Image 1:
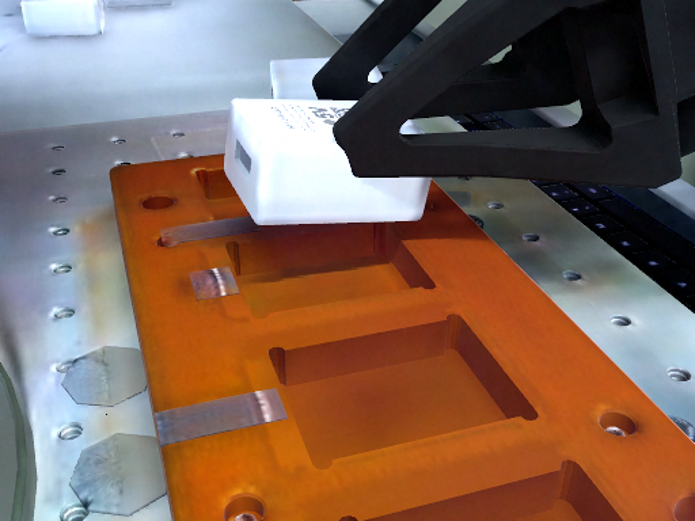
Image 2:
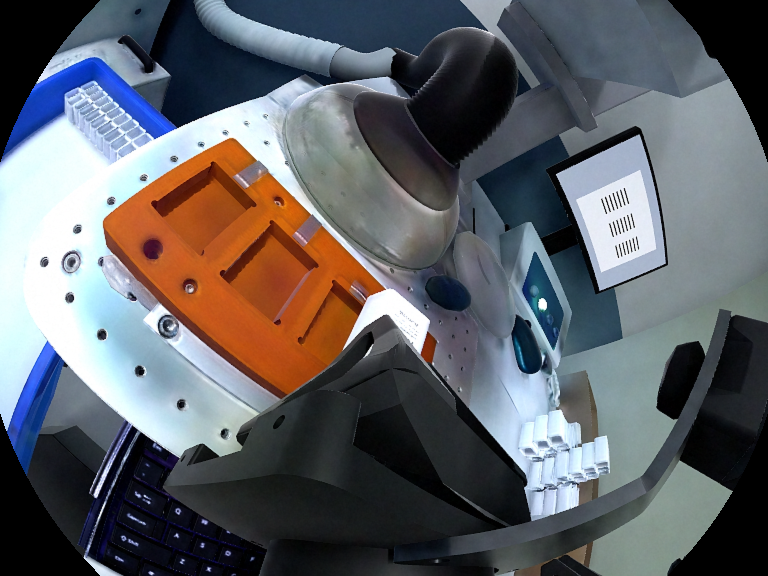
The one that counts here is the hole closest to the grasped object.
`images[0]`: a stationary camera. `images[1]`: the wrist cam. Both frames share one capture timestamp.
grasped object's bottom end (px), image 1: (319, 197)
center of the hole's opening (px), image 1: (326, 264)
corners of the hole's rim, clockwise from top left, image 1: (222, 243), (384, 219), (439, 287), (253, 320)
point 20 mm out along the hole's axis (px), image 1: (326, 195)
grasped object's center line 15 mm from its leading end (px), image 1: (328, 146)
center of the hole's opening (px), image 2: (341, 328)
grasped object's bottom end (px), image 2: (372, 346)
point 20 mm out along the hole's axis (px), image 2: (364, 319)
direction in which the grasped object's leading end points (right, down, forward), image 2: [-0.62, 0.23, 0.75]
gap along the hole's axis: 11 mm
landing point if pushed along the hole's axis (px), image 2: (359, 349)
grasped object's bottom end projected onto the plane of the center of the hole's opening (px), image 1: (319, 233)
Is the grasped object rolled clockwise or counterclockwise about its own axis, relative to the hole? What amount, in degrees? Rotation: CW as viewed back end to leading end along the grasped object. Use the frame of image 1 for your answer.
4.3 degrees counterclockwise
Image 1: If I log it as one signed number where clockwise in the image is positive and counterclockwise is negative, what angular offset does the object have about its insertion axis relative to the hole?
-4.3°
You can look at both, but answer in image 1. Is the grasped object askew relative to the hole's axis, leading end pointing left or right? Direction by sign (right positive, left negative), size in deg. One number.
-9.8
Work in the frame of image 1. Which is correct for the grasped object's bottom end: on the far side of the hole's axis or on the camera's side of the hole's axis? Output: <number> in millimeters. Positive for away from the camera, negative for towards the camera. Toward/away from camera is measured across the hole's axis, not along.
17
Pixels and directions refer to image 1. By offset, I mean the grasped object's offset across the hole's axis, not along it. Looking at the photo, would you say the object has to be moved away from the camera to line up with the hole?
No
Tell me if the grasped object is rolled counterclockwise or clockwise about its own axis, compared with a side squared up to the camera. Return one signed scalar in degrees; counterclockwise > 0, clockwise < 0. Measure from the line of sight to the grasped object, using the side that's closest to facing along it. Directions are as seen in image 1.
25.4
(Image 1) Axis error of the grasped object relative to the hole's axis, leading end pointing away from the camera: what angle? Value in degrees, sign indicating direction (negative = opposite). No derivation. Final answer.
-0.9
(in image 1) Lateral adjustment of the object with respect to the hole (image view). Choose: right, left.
Right
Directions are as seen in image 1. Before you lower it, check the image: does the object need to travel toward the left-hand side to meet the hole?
No
